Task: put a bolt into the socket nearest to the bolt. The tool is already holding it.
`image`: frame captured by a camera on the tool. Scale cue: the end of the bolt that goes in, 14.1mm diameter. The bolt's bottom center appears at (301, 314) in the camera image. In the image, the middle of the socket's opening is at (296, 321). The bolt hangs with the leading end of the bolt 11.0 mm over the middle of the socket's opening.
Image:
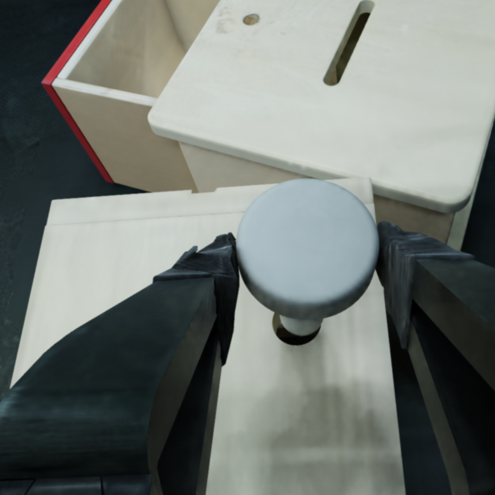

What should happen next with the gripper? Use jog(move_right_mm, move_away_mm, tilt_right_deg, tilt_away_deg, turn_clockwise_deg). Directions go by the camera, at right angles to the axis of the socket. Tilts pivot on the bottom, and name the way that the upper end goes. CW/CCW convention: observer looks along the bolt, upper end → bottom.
jog(-2.0, 2.5, -5, 4, 0)

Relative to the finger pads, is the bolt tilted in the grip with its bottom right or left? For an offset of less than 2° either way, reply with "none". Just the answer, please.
none

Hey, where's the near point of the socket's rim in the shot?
(301, 344)

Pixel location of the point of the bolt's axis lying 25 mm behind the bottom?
(304, 285)

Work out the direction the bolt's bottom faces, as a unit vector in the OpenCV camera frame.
[0.01, 0.46, 0.89]
